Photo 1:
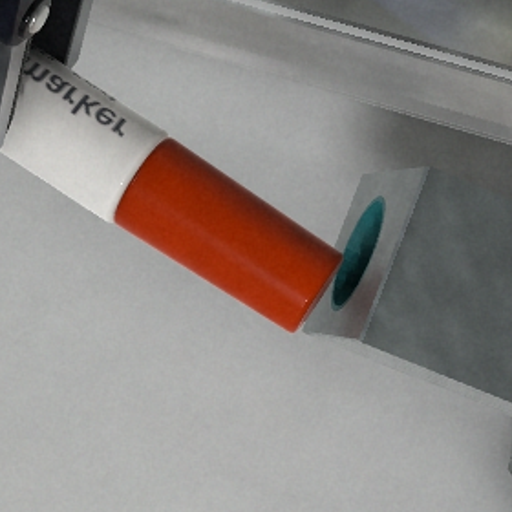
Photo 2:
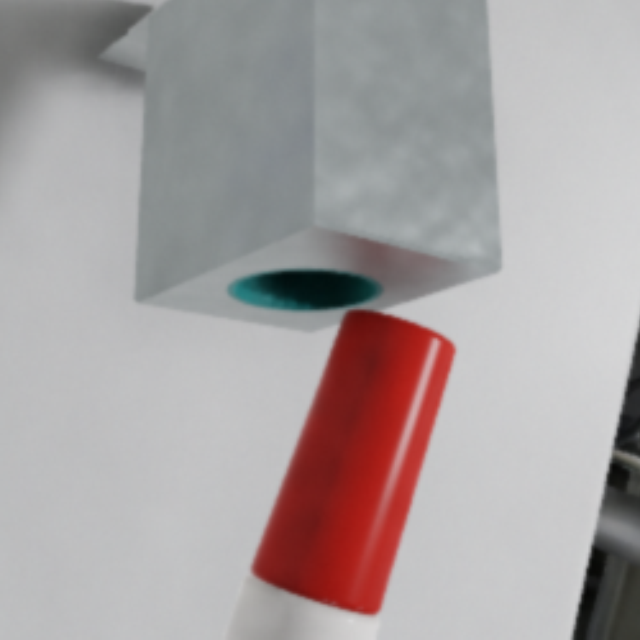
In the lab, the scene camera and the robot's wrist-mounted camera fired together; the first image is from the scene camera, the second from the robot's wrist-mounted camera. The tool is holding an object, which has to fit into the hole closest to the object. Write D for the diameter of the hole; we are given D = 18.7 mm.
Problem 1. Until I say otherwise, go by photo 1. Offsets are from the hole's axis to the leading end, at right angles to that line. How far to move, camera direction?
8.9 mm away from the camera.
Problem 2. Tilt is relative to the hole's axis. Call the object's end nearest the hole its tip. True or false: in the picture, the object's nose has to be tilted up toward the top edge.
True
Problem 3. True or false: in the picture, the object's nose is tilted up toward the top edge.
False
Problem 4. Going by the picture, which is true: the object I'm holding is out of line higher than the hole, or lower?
lower
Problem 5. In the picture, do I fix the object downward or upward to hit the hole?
Fix it upward in the picture.
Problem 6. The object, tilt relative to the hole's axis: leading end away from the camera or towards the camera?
Towards
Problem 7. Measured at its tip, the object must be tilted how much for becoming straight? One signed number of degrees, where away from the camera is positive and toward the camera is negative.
+17°
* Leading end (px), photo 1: x=319, y=295
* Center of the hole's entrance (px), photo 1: x=357, y=253
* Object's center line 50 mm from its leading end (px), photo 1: x=64, y=129
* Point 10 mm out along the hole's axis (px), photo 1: x=303, y=231
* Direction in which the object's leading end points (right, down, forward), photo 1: [0.83, 0.55, -0.12]
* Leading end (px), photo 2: x=401, y=328
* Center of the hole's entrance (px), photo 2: x=305, y=291
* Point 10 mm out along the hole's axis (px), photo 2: x=305, y=365
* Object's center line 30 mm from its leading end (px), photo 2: x=326, y=554
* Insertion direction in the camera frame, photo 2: [-0.03, -0.96, 0.29]
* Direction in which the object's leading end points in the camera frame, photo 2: [0.30, -0.92, 0.23]
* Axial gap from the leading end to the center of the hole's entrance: 5.3 mm
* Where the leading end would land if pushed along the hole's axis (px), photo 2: x=400, y=289
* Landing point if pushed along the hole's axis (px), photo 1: x=349, y=307
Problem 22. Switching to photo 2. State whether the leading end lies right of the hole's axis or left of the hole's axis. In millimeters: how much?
Right, 12.5 mm
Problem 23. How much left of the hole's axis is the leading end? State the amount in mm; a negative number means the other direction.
-12.5
